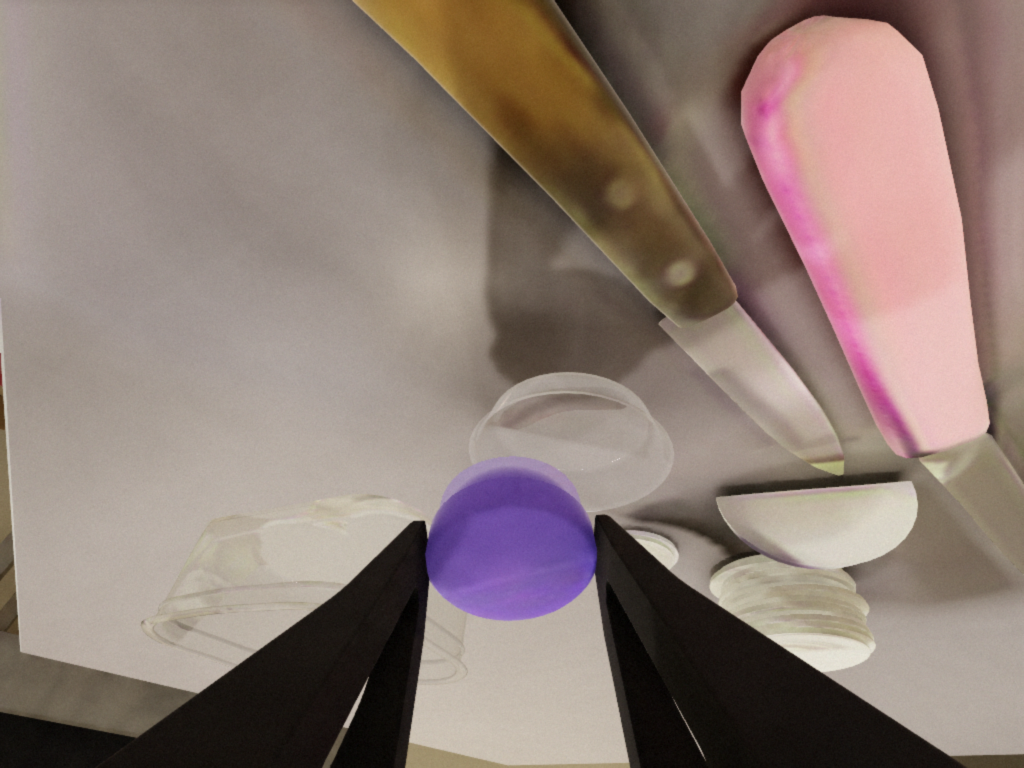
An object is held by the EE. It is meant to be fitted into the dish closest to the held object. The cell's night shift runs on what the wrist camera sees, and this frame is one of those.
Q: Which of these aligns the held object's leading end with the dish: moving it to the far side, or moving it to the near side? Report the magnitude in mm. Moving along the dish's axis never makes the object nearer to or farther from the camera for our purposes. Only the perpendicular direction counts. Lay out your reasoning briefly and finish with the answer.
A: Leading end at [510, 512], dish at [568, 459]
Gap along the axis ≈ 20.3 mm
Pushed straight in, it lands at [517, 450]
Its miss has a component of 4.5 px to the near side
Scale that way ≈ 1.99 px/mm
Offset = 4.5 / 1.99 = 2.3 mm
Answer: 2.3 mm to the far side

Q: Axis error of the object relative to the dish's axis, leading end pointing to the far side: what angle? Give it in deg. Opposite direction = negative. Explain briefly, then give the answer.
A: If it were straight, the object would be seen about 61° from end-on
It's seen about 44° from end-on
Its rear end leans 61 - 44 = 17° to the near side, so its leading end points to the far side
Answer: 17

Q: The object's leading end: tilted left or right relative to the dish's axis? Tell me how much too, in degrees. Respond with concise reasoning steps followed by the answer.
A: Leading end at [510, 512]
10 mm back along its center line: [511, 540]
If it were straight, that would be at [506, 547]
The difference has a component of 4.7 px right
At about 3.98 px/mm, that's 4.7 / 3.98 = 1.2 mm
Its rear end leans asin(1.2 / 10) = 7° that way, so its leading end points left
Answer: 7° left
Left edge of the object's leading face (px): [440, 511]
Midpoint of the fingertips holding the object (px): [510, 537]
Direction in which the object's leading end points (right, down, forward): [-0.02, -0.47, 0.88]
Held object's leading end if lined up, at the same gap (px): [566, 521]
